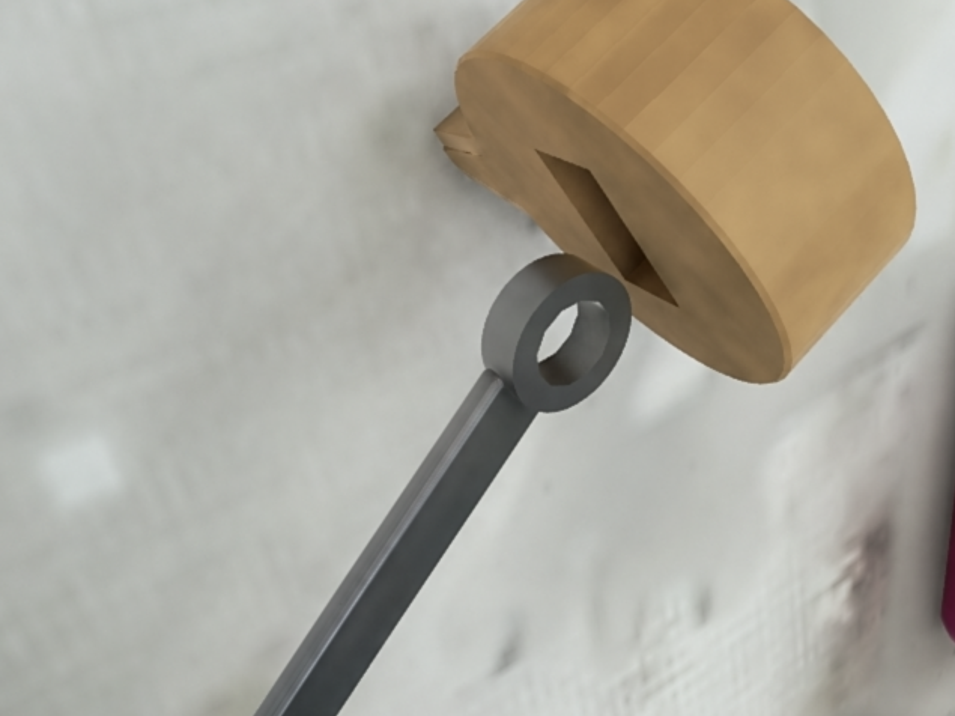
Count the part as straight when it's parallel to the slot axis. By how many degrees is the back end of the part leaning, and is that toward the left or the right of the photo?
11°, toward the right.
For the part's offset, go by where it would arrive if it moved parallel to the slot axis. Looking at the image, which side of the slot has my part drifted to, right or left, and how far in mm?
Right, 2 mm
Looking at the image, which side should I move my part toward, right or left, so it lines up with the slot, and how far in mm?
Left, 2 mm
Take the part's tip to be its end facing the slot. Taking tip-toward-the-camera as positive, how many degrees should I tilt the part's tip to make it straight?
-9 degrees
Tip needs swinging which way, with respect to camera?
Away from the camera.
